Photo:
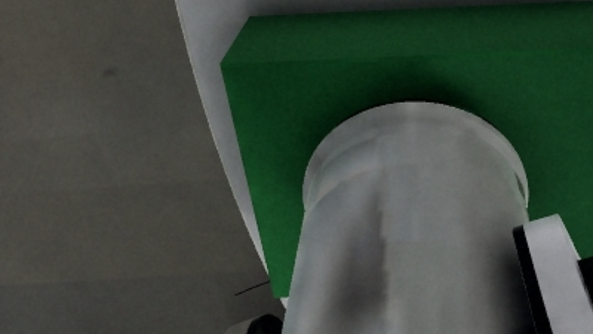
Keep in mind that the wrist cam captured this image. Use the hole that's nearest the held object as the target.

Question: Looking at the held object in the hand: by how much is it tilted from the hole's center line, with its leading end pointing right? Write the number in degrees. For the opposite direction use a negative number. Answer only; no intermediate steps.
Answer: 0

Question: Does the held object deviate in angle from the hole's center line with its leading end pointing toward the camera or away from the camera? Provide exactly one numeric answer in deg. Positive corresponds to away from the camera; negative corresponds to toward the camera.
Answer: -1

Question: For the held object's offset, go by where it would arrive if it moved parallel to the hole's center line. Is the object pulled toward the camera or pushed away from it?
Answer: pulled

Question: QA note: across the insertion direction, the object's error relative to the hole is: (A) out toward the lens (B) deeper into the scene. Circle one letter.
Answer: A
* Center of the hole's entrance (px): (414, 188)
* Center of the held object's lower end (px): (414, 192)
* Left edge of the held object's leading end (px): (305, 193)
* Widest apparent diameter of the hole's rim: 211 px
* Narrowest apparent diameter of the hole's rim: 165 px
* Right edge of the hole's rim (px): (520, 187)
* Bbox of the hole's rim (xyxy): [309, 97, 520, 263]
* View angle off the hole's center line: 41°
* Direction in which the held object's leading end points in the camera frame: [0.03, -0.48, 0.87]
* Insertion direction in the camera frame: [0.03, -0.47, 0.88]
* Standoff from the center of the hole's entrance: 8.3 mm
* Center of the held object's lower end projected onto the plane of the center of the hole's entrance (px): (413, 165)
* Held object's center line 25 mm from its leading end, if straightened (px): (416, 297)
